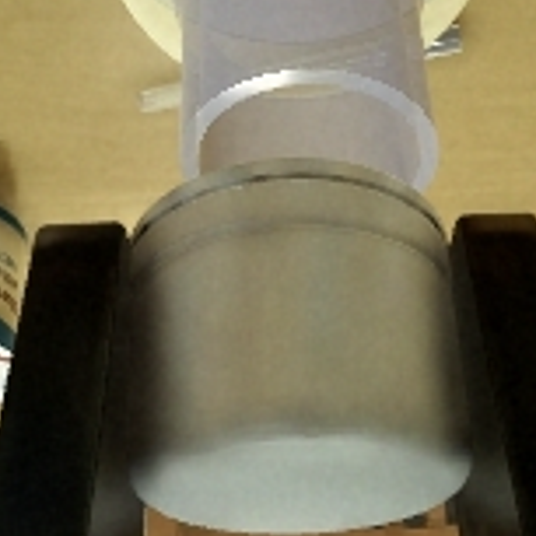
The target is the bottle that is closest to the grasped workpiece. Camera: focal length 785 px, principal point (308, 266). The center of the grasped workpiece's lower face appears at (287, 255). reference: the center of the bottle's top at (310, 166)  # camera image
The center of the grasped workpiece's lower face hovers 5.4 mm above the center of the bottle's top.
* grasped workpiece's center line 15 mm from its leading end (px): (292, 394)
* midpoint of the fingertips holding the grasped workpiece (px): (290, 276)
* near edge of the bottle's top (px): (309, 68)
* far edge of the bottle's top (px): (311, 239)
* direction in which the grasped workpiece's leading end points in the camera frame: [-0.04, -0.84, 0.53]
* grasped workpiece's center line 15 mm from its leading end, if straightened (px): (290, 394)
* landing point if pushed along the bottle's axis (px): (286, 212)

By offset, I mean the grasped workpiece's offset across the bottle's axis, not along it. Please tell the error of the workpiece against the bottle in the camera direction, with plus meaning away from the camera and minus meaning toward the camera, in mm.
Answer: +7.3 mm

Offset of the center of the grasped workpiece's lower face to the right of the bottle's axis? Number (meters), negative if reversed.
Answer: -0.0026

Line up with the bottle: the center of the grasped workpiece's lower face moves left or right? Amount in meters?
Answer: right, 0.0026 m

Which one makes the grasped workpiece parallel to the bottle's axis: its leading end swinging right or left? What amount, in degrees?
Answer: right, 1°
